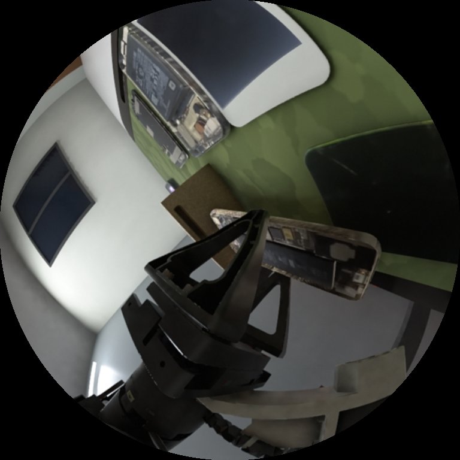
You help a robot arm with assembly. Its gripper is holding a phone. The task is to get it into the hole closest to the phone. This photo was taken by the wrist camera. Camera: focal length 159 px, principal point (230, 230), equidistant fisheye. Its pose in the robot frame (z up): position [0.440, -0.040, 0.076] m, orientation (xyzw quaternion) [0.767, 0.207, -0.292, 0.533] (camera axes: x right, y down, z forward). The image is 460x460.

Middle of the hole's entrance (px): (198, 231)
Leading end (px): (225, 233)
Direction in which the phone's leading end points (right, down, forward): [-0.63, -0.18, 0.76]

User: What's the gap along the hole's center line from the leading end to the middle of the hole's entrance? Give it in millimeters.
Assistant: Hard to tell from this far: probably 0 to 14 mm. A closer look would help.

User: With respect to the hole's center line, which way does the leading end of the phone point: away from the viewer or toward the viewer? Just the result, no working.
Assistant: Toward

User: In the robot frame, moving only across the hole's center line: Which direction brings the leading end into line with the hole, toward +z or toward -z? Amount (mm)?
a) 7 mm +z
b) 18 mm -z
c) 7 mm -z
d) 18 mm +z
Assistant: d

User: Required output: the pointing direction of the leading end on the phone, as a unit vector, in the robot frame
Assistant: [-0.75, -0.66, 0.10]

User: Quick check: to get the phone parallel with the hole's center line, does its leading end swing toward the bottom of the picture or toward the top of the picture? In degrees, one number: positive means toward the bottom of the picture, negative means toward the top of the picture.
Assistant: +1

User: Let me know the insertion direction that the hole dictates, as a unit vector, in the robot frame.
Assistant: [-0.60, -0.80, 0.00]

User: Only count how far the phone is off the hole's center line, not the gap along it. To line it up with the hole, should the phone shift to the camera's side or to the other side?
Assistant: the camera's side

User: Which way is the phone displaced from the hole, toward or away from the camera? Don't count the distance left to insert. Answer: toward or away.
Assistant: away

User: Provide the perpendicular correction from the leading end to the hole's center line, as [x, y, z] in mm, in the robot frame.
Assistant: [-16.3, 12.3, 18.2]

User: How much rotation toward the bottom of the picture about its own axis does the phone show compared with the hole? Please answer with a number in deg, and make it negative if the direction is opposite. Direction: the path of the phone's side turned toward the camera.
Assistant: -3

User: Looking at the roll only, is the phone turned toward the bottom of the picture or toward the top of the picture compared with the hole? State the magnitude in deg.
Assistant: 3 degrees up
